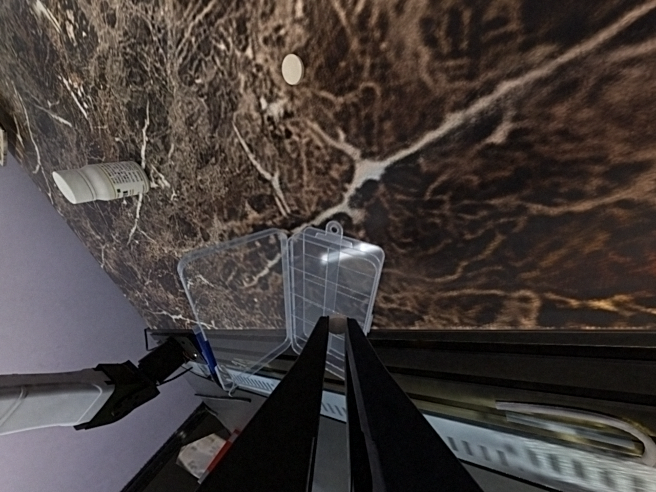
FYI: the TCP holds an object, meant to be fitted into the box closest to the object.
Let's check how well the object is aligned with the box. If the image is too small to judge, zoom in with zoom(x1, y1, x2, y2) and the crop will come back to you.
zoom(260, 180, 510, 430)
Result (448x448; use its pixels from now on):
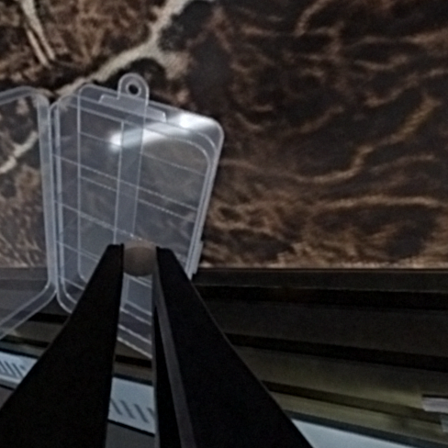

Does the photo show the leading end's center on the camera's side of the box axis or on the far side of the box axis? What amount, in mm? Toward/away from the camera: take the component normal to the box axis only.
camera's side, 39.1 mm

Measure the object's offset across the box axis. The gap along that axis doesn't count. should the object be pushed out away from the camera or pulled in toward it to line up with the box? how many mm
pushed out away from the camera, 39.1 mm

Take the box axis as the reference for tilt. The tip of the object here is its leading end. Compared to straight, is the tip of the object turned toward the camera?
No

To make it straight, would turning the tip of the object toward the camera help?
Yes

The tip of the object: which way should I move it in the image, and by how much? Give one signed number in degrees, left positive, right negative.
-24°

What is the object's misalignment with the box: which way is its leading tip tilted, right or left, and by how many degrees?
Left, 24 degrees
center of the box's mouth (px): (147, 264)
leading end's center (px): (138, 252)
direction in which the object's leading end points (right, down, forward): [0.02, -0.46, 0.89]
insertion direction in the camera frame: [0.46, -0.43, 0.78]

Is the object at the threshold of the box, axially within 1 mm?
no
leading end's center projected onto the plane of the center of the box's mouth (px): (172, 196)
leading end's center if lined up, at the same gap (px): (115, 322)
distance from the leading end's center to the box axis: 39.4 mm
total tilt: 26°
